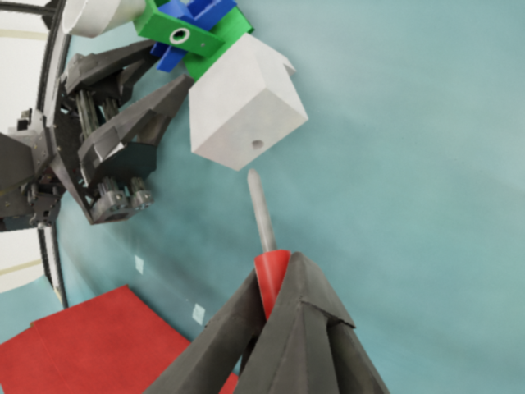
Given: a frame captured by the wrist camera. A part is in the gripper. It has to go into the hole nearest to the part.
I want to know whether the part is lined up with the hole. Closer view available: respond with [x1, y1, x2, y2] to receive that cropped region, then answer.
[170, 90, 310, 230]
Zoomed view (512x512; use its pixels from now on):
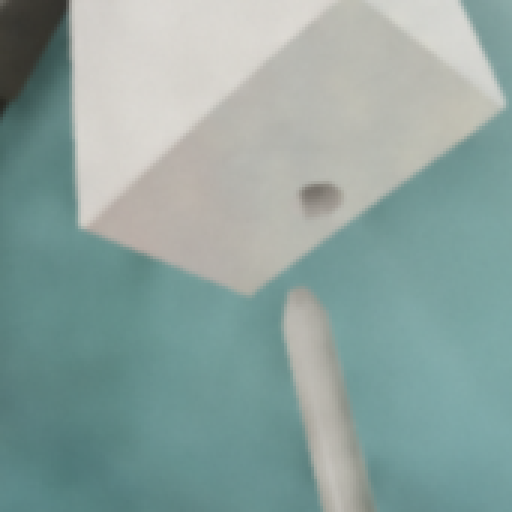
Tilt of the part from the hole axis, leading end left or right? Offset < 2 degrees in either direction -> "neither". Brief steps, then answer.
Leading end at (299, 292)
20 mm back along its center line: (334, 446)
If it were straight, that would be at (333, 448)
The difference has a component of 1.8 px right
At about 9.57 px/mm, that's 1.8 / 9.57 = 0.2 mm
Its back end leans asin(0.2 / 20) = 1° that way, so its leading end points left
So: neither
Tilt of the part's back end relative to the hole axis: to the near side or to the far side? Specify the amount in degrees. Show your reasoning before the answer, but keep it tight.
If it were straight, the part would be seen about 56° from end-on
It's seen about 55° from end-on
Its back end leans 56 - 55 = 1° to the near side, so its leading end points to the far side
So: near side, 1 degree
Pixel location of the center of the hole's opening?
(317, 201)
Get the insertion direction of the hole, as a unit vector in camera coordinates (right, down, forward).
[-0.20, -0.86, 0.47]
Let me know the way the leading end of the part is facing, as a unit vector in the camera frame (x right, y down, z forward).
[-0.21, -0.85, 0.49]
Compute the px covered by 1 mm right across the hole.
8.2
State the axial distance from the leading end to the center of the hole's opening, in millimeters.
12.7 mm
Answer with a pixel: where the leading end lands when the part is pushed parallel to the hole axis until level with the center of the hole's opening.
(280, 207)
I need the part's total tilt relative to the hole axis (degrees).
1 degree
